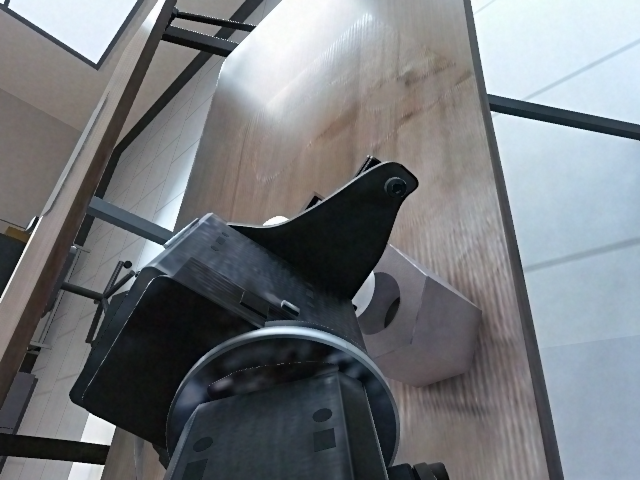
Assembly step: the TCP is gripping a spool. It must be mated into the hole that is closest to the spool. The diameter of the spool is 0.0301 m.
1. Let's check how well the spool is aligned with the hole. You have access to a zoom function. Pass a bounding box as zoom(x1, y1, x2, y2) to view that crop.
zoom(300, 230, 440, 370)
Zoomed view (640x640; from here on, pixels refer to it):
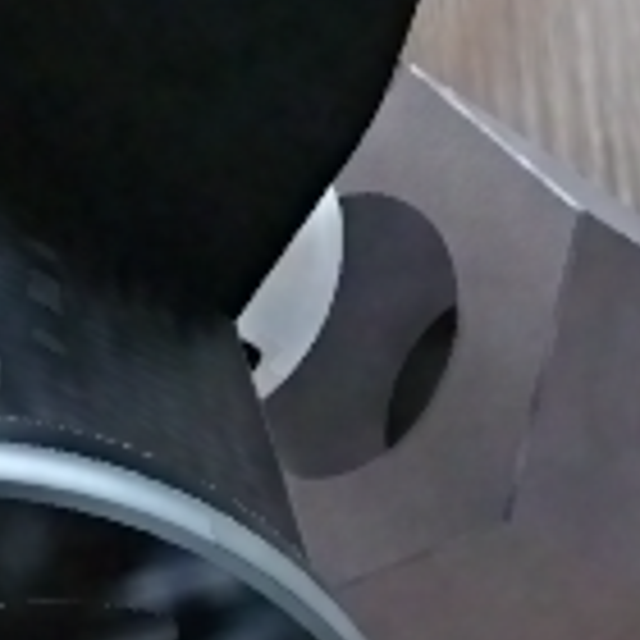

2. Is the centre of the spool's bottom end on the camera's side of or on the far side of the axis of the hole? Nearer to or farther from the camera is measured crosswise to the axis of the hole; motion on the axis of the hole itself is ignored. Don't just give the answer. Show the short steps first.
Leading end at [226, 276], hole at [334, 331]
Gap along the axis ≈ 15.0 mm
Pushed straight in, it lands at [320, 323]
Its miss has a component of 16.3 px away from the camera
Scale that way ≈ 7.02 px/mm
Offset = 16.3 / 7.02 = 2.3 mm
So: Far side

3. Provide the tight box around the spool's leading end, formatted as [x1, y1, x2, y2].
[120, 137, 343, 423]

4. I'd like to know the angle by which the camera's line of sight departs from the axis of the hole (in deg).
43°

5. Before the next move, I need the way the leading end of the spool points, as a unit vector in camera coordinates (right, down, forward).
[0.71, 0.39, 0.59]

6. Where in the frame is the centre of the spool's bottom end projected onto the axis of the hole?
[240, 284]
